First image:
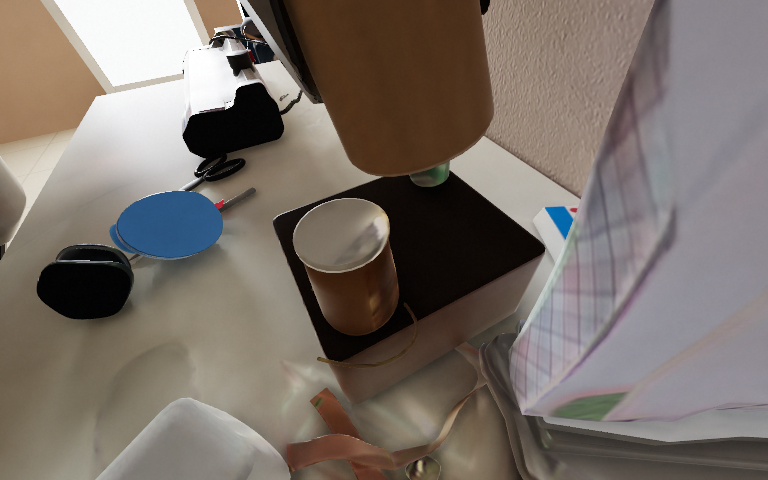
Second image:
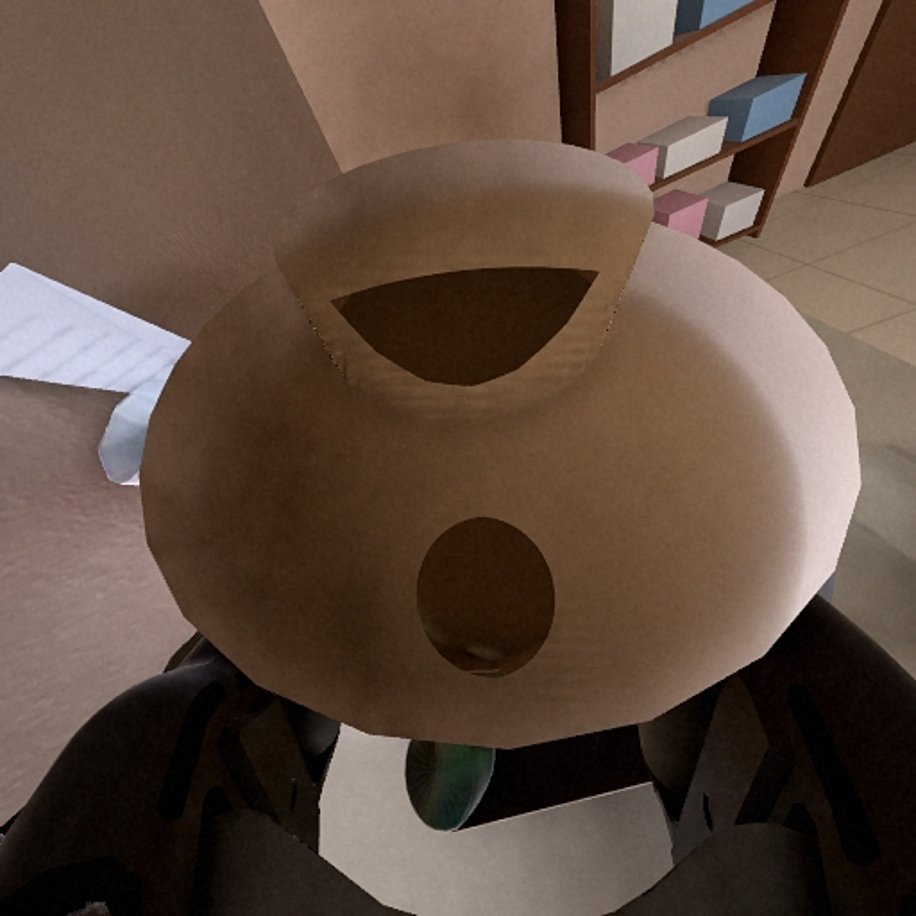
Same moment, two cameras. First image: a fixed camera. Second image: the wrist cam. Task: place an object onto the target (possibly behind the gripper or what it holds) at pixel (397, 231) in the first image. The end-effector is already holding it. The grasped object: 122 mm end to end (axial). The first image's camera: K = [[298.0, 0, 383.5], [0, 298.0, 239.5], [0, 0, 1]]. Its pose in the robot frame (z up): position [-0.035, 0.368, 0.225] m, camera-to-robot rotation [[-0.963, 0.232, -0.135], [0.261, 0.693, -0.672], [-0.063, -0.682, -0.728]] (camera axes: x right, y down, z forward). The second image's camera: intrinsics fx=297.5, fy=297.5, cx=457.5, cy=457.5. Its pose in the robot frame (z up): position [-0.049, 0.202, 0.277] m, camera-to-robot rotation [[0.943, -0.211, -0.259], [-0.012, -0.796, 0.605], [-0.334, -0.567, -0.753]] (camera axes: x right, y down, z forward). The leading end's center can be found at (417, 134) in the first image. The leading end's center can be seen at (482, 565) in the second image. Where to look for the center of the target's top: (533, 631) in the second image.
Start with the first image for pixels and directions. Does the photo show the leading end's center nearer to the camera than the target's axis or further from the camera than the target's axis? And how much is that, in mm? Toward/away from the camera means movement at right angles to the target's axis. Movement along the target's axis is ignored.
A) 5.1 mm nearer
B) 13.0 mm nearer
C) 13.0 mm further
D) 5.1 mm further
B
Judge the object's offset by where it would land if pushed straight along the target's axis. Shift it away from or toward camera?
Away
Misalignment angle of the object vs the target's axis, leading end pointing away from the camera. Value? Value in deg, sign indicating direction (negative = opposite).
-2
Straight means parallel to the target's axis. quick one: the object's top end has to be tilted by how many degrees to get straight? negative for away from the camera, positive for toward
+2°
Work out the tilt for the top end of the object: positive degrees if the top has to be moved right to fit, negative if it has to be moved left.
+16°
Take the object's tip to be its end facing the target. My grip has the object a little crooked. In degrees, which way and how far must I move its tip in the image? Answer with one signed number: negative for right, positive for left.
16°
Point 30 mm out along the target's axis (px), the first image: (396, 197)
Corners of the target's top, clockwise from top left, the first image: (269, 216), (434, 156), (552, 248), (329, 368)
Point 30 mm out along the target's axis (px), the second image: (525, 624)
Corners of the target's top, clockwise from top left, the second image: (403, 567), (601, 491), (774, 751), (432, 839)
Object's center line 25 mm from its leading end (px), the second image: (481, 550)
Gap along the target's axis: 78.6 mm
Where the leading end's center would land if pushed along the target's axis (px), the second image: (517, 602)
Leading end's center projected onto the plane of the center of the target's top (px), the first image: (415, 244)
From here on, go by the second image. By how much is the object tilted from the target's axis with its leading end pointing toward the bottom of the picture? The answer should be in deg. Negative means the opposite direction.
-6
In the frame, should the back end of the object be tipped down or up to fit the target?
up
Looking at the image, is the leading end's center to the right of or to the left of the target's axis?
Left
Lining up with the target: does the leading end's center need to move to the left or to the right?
Right
